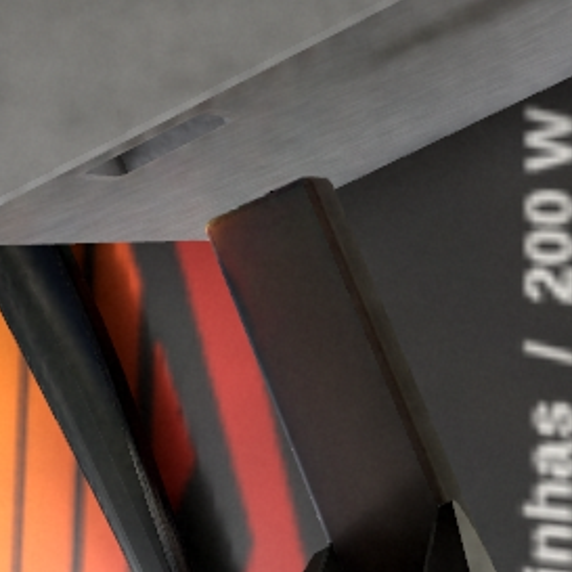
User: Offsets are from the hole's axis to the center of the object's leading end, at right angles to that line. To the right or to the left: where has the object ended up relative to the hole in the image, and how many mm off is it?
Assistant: To the right, 7 mm

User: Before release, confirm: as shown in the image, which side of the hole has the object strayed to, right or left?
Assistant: Right

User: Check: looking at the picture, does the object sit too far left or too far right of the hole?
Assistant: Too far right

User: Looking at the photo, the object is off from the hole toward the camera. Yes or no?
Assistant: Yes

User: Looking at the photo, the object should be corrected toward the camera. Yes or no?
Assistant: No
